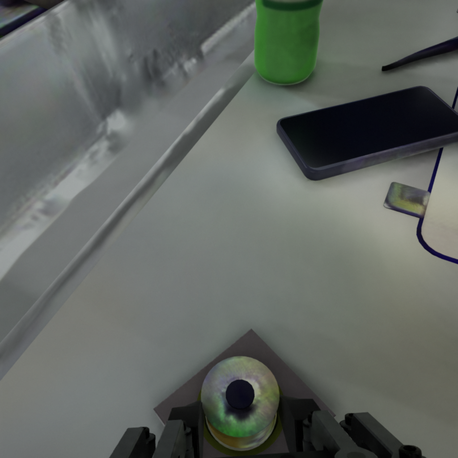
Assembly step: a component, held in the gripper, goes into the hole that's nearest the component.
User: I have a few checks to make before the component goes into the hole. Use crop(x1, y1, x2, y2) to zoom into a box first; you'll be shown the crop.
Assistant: crop(150, 288, 320, 458)
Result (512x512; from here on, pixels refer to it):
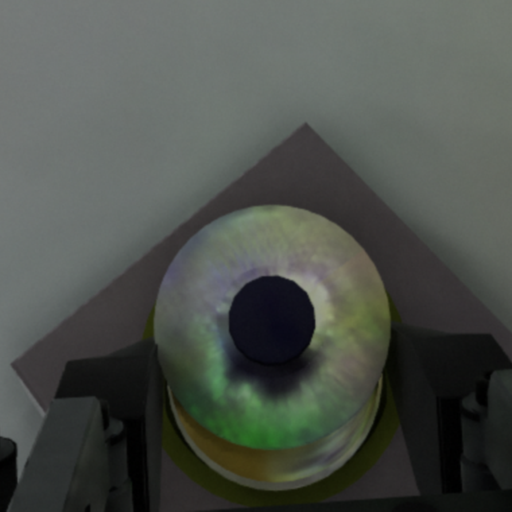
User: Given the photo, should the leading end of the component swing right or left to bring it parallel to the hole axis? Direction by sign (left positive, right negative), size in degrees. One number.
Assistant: 0
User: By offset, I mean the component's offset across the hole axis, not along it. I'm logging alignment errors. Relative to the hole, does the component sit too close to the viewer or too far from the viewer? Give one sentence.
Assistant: It sits too close to the viewer.
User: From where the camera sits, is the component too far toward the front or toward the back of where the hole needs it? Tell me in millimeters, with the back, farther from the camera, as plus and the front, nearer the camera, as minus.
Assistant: -3.0 mm
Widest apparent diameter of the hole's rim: 244 px
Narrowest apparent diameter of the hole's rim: 234 px
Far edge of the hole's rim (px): (267,244)
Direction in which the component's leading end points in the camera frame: [0.04, 0.63, 0.77]
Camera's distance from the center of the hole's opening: 24.9 cm
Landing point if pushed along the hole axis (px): (274,376)
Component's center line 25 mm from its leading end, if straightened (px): (271,324)
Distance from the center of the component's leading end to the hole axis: 3.0 mm
